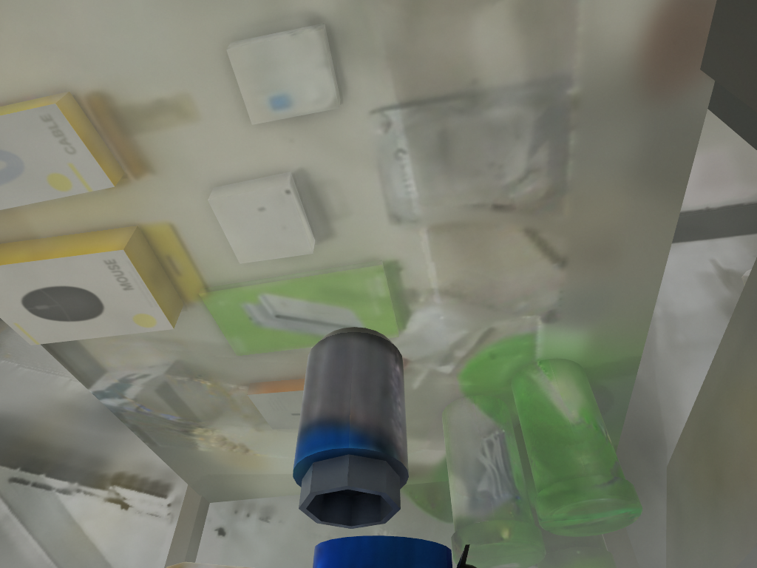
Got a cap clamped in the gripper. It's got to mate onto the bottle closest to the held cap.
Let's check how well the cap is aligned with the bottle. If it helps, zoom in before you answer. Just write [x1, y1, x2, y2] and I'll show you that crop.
[230, 238, 560, 568]
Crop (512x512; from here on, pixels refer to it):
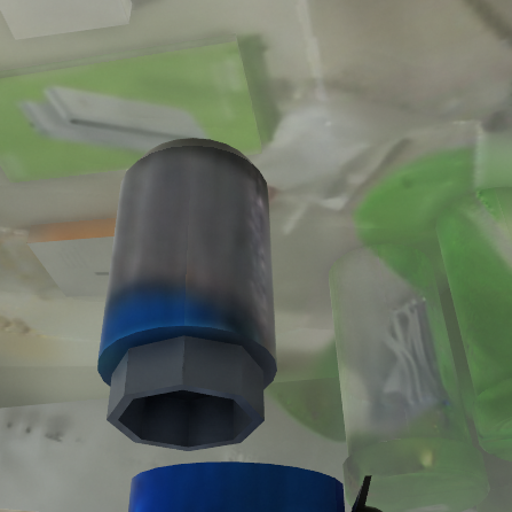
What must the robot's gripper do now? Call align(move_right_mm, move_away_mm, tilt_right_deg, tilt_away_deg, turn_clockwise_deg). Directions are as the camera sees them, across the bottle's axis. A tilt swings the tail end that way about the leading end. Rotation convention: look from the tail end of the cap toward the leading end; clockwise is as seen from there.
align(-6.7, 2.1, 1, -7, 0)
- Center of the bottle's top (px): [185, 420]
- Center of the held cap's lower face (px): [236, 487]
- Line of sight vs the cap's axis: 79 degrees
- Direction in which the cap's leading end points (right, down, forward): [0.02, -0.77, 0.64]
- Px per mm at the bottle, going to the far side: 3.1
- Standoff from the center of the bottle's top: 8.7 mm
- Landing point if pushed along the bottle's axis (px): [236, 414]
